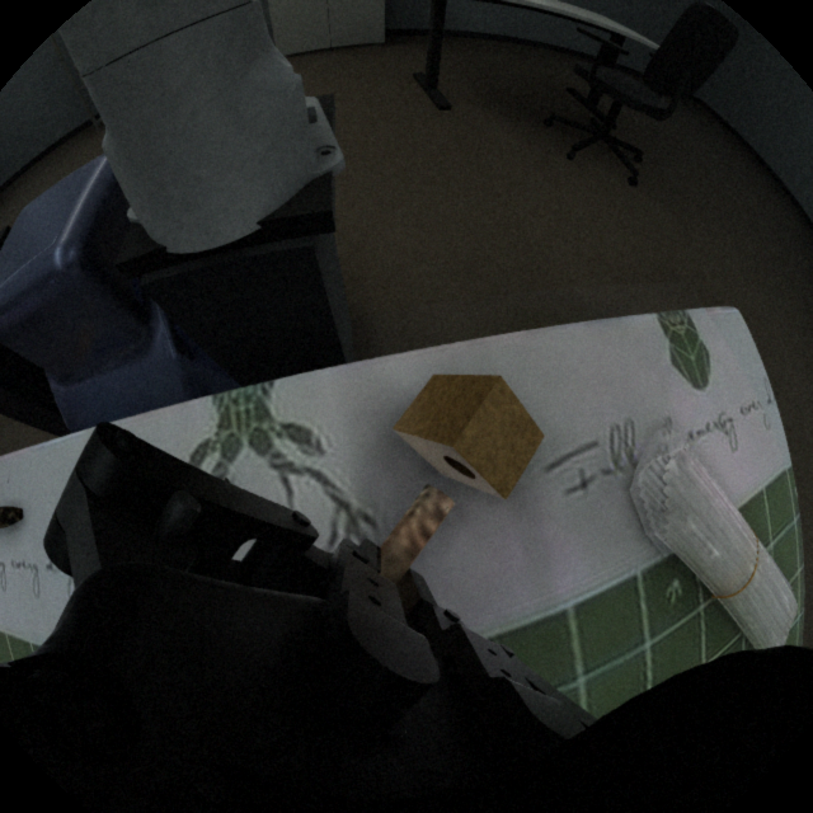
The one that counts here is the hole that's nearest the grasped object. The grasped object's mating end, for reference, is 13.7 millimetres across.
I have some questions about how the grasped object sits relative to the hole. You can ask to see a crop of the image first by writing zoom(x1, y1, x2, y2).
zoom(310, 410, 520, 620)
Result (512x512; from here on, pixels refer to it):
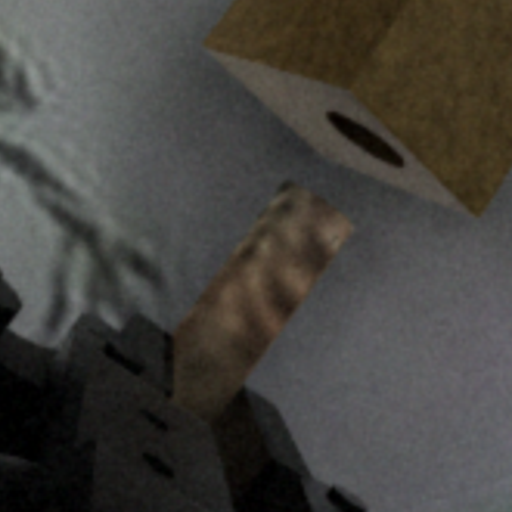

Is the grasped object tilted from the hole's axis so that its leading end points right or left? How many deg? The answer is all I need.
left, 0.1°

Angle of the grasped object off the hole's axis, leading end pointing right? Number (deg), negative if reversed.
-0.1

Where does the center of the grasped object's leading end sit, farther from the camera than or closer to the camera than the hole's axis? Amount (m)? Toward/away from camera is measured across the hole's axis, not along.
Can't tell exactly from this view: somewhere between 0.001 m closer and 0.009 m farther. I'd look again from closer, or from another side.

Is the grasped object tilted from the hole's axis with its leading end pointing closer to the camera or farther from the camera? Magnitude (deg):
farther, 0.4°

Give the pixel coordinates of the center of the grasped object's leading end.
(320, 202)

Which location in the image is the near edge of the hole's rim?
(371, 131)

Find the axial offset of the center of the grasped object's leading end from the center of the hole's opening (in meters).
0.012 m

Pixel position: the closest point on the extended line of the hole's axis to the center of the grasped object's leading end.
(322, 201)

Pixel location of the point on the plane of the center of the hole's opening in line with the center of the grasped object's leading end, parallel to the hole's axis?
(362, 142)
